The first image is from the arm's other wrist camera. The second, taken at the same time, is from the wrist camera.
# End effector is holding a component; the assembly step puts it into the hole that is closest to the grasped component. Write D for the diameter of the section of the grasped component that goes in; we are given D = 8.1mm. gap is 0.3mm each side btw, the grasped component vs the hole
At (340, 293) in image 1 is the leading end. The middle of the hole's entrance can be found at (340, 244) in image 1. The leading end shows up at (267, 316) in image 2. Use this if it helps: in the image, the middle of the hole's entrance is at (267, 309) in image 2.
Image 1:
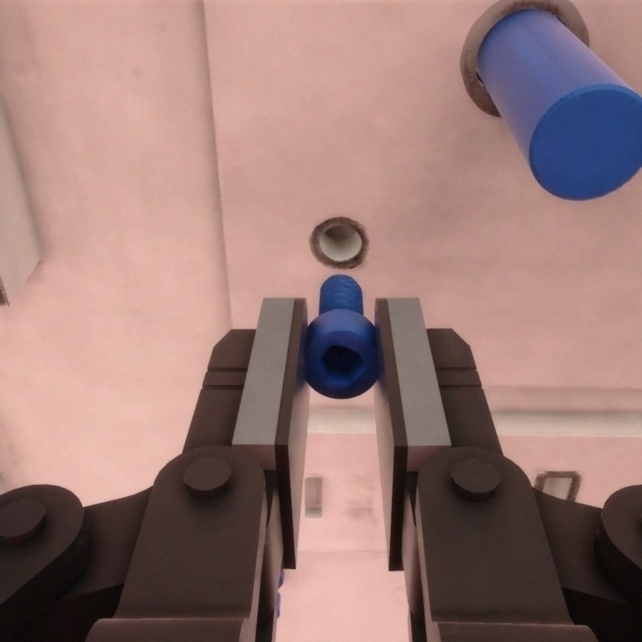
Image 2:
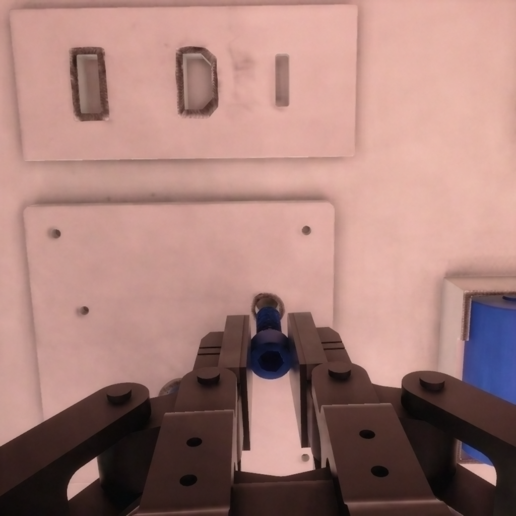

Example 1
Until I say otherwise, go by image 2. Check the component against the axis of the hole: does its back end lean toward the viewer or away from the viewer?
away

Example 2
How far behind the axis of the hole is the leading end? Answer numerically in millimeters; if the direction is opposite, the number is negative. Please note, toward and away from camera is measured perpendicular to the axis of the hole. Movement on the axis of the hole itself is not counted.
-2.0

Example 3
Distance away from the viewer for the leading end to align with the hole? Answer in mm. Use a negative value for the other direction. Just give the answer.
2.0

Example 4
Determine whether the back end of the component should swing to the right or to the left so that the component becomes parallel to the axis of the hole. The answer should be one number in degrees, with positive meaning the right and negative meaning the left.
0

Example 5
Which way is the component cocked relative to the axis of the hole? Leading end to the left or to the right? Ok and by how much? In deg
0°

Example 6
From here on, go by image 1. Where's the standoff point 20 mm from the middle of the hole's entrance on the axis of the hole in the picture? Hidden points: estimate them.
(341, 297)

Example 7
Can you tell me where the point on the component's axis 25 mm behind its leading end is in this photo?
(341, 356)

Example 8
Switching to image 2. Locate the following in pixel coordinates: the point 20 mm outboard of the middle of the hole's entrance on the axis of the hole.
(268, 326)

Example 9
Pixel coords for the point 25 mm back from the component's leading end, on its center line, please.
(270, 355)

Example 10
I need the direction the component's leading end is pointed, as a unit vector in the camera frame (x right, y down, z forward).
[-0.01, -0.35, 0.93]

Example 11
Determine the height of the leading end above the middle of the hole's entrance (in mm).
15.7 mm

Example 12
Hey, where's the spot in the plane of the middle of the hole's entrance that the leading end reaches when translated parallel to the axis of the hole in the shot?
(267, 303)

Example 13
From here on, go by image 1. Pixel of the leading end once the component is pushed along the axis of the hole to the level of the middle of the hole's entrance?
(340, 252)
